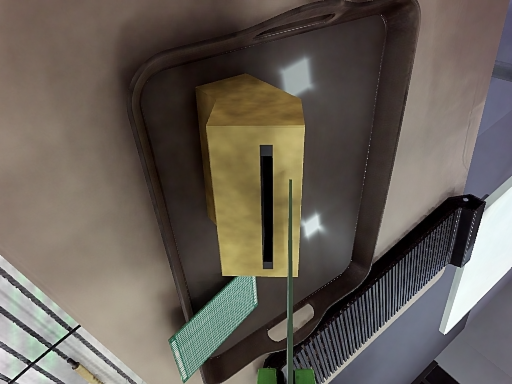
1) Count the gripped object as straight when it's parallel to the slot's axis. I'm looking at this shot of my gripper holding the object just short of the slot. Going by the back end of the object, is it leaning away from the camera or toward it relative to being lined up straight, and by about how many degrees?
Away from the camera, 2.5°

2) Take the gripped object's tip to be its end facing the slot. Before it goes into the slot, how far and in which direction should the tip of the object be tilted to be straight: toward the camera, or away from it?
2.5° away from the camera

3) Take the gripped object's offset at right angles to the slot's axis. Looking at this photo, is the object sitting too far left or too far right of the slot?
It's sitting too far right.

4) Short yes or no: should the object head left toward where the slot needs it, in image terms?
Yes

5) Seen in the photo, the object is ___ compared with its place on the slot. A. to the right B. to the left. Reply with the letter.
A

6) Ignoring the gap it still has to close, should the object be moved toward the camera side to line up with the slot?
Yes
